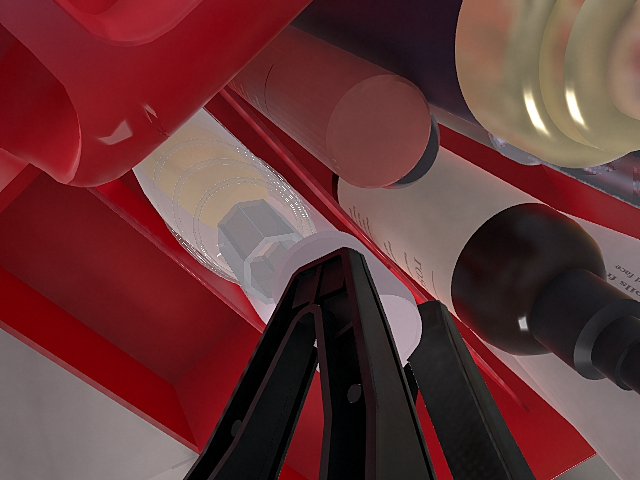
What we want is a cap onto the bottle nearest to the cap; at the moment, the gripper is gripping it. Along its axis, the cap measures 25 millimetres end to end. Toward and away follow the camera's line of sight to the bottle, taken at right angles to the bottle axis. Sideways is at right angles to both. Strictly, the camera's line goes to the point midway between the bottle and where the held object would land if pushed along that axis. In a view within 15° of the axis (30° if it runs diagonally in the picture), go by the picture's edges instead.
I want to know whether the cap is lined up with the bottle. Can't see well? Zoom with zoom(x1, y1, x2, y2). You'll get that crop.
zoom(220, 150, 450, 380)
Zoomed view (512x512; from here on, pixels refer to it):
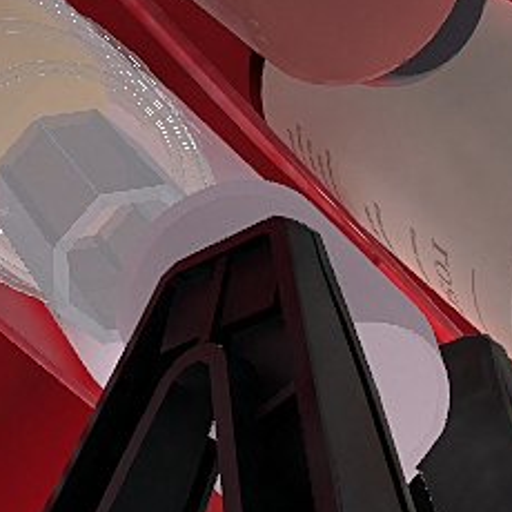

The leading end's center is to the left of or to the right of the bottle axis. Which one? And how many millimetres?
Right, 5.3 mm

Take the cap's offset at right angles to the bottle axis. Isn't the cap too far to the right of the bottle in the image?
Yes

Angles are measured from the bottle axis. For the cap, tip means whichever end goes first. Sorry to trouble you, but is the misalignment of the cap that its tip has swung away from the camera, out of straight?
No

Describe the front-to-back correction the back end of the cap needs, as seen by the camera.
Leaning toward the camera

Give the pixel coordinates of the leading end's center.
x=226, y=286

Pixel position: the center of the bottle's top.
x=133, y=265

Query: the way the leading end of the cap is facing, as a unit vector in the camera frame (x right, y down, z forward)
[-0.38, -0.44, 0.81]

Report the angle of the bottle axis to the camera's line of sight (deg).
33°

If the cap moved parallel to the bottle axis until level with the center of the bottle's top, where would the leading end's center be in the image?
x=186, y=240
